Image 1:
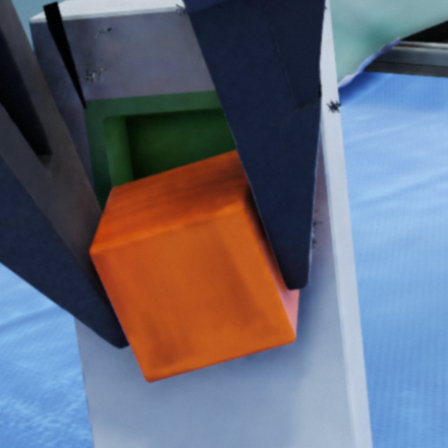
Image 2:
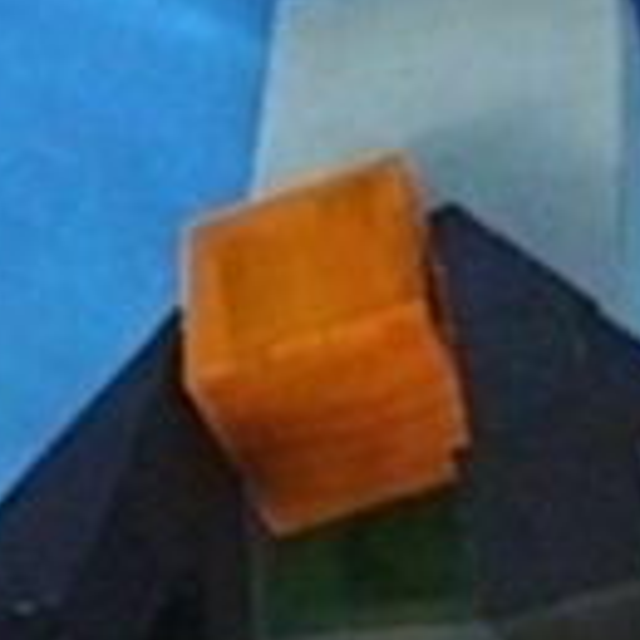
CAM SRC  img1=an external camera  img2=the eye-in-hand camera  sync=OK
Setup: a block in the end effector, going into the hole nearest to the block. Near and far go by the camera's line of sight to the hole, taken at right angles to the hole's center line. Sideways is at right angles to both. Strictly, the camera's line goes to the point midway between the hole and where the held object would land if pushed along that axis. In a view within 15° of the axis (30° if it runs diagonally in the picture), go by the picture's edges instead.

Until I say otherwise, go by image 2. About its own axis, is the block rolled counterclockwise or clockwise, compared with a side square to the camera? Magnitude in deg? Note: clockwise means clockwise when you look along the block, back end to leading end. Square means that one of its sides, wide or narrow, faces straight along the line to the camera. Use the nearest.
clockwise, 14 degrees
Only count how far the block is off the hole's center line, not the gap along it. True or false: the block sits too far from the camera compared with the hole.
True
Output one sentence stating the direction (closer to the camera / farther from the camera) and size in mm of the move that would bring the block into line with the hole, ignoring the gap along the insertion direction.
Move it 7.7 mm closer to the camera.
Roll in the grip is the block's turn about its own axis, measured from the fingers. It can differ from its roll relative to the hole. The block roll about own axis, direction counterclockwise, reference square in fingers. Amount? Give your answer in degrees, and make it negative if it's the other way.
1
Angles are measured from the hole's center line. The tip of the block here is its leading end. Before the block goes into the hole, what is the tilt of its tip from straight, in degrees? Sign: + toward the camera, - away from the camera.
+10°
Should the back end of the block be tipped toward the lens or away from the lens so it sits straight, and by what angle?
Toward the lens, 10°
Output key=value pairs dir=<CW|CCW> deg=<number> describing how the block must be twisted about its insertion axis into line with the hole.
dir=CW deg=12
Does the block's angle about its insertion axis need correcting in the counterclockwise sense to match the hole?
No.
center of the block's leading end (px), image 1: (207, 230)
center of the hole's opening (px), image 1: (187, 186)
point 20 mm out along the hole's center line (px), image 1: (162, 217)
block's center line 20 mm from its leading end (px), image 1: (196, 284)
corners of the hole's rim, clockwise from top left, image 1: (101, 116), (255, 105), (271, 254), (122, 263)
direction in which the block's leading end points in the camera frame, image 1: [0.03, -0.44, 0.90]
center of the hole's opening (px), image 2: (416, 490)
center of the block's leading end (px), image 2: (378, 418)
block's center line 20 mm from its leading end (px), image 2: (313, 292)
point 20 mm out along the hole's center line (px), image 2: (363, 390)
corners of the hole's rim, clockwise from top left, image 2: (311, 400), (535, 376), (533, 591), (289, 610)
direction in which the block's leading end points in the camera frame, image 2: [0.33, 0.74, 0.59]
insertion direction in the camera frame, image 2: [0.27, 0.63, 0.72]
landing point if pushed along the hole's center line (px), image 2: (389, 438)
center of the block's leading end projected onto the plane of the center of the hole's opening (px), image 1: (211, 223)
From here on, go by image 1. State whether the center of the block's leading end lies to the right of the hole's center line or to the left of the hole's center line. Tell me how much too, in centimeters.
right, 0.41 cm
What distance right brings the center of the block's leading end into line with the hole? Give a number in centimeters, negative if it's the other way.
-0.41
